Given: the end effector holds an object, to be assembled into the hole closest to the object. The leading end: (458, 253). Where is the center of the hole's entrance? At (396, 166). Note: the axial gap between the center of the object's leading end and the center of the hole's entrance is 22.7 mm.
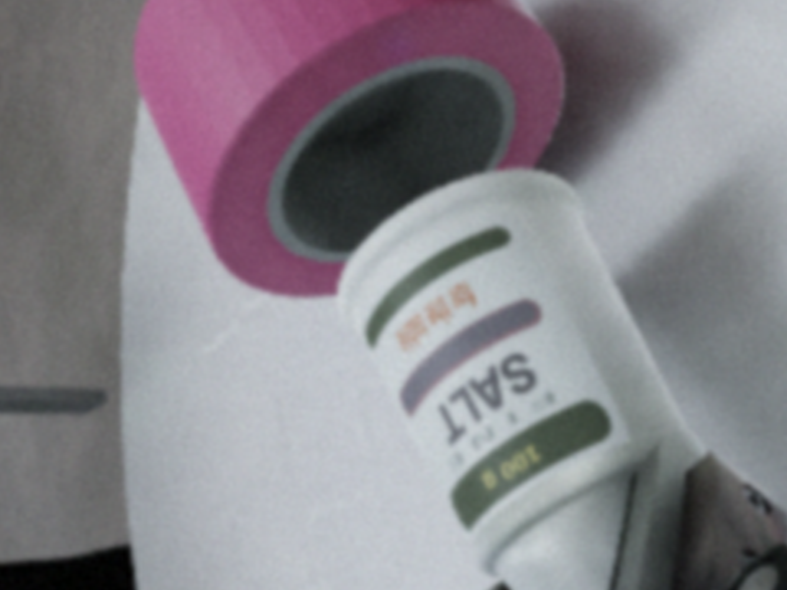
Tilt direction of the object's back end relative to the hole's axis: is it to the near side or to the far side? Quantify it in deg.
Far side, 1 degree

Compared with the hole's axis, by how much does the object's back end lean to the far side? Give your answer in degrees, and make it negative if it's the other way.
1

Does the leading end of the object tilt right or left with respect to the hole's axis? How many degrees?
Right, 6 degrees

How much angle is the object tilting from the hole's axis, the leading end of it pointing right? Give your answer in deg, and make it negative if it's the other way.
6

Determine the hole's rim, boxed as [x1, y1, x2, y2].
[282, 69, 503, 252]

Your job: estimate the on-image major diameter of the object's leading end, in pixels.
261 px

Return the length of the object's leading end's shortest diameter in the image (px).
125 px

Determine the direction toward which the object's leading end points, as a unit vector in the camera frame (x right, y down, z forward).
[-0.43, -0.70, 0.57]

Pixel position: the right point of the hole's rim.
(499, 97)

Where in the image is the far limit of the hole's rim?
(433, 220)

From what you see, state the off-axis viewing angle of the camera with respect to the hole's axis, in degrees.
55 degrees

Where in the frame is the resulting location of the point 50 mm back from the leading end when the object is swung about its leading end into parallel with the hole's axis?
(623, 488)

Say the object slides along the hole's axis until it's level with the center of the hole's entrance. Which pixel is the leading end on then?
(397, 163)
